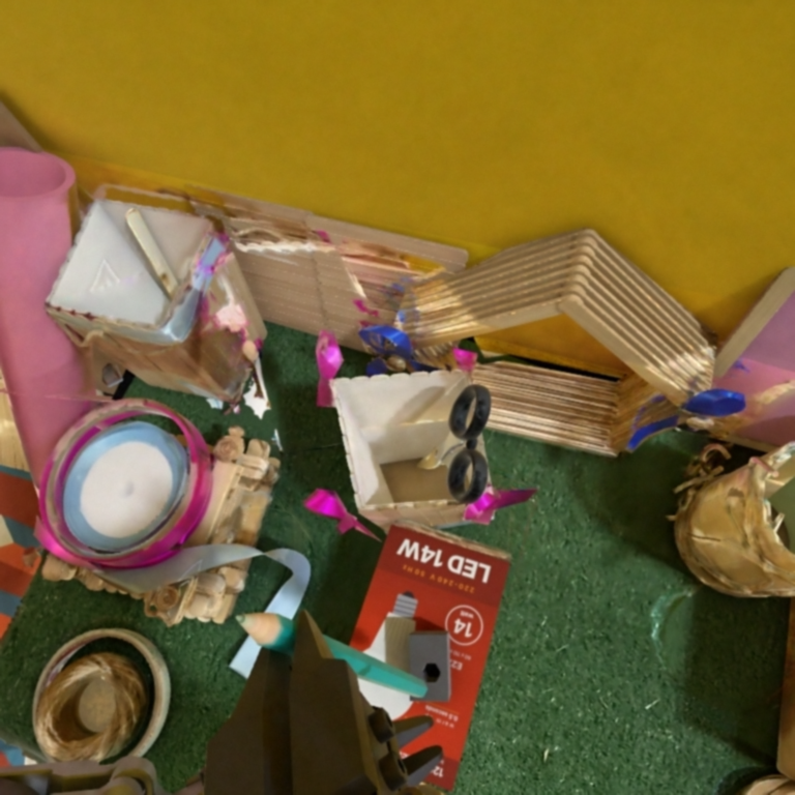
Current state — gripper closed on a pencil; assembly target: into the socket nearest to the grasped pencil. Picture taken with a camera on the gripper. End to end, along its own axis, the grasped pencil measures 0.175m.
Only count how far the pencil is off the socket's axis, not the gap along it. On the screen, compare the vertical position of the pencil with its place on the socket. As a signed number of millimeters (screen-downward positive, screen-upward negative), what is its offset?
+2.9 mm

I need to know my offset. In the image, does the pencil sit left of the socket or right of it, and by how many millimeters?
Left of it, 2.8 mm

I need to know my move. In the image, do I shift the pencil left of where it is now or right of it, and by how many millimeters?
Right of it, 2.8 mm

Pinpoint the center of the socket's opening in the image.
[430, 672]

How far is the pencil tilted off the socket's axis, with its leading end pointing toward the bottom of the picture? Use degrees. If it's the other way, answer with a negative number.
12

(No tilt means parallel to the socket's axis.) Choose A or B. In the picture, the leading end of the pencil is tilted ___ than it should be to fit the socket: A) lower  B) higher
A

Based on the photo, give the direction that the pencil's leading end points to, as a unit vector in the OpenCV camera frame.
[0.24, 0.48, 0.84]

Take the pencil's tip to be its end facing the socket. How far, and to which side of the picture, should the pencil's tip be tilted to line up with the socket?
7° to the left

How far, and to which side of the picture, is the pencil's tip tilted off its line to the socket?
7° to the right

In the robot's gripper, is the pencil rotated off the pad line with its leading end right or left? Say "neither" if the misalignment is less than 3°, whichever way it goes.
neither

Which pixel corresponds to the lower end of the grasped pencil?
[419, 688]

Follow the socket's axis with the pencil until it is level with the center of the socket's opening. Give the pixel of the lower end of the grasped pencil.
[425, 679]

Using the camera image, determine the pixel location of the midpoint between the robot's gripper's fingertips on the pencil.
[290, 622]

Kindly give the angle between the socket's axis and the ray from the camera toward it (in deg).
8°

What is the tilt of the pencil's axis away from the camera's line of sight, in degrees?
13°

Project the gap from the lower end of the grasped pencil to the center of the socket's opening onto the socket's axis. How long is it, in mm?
Unclear when looking along the axis: roughly 13 to 47 mm. A look from the side would help.
